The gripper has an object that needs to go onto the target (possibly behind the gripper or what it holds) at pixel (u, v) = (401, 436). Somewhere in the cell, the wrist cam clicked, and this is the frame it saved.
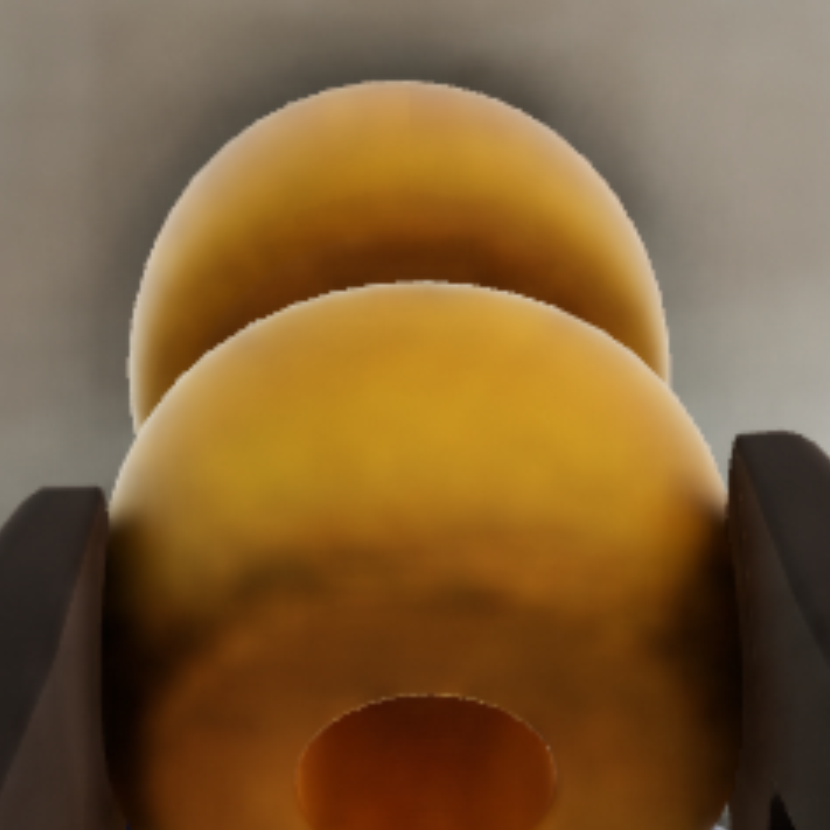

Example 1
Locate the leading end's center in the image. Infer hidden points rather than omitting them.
[416, 483]

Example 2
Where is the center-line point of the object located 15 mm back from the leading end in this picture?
[423, 724]

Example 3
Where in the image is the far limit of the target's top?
[410, 653]

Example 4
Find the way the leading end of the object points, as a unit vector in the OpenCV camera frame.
[-0.01, -0.59, 0.81]

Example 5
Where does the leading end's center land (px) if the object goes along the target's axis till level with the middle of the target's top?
[411, 385]

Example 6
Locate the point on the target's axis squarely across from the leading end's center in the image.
[405, 537]

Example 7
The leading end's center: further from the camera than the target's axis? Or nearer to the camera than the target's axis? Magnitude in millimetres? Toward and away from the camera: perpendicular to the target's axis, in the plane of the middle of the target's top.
nearer, 2.8 mm

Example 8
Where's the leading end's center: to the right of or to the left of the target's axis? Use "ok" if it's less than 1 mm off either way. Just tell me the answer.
ok

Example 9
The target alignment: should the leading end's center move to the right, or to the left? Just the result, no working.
left

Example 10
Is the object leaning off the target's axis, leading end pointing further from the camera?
no

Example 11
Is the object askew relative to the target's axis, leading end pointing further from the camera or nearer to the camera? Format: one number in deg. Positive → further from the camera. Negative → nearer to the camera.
-14
